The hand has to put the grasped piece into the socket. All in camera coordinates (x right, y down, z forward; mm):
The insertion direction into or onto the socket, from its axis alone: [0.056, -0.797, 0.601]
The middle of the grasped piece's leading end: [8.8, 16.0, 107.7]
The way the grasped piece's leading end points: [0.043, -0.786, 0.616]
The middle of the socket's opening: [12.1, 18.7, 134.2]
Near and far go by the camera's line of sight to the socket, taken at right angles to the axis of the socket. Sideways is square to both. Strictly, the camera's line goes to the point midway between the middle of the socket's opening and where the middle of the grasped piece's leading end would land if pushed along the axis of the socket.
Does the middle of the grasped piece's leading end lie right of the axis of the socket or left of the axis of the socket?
Left
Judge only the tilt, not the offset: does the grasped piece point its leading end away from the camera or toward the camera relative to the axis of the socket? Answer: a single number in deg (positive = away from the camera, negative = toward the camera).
1.0
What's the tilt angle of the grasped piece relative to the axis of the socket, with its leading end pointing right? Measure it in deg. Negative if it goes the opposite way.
-0.8
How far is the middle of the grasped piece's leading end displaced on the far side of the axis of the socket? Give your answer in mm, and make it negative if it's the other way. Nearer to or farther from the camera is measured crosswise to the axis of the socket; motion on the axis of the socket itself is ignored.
-22.8
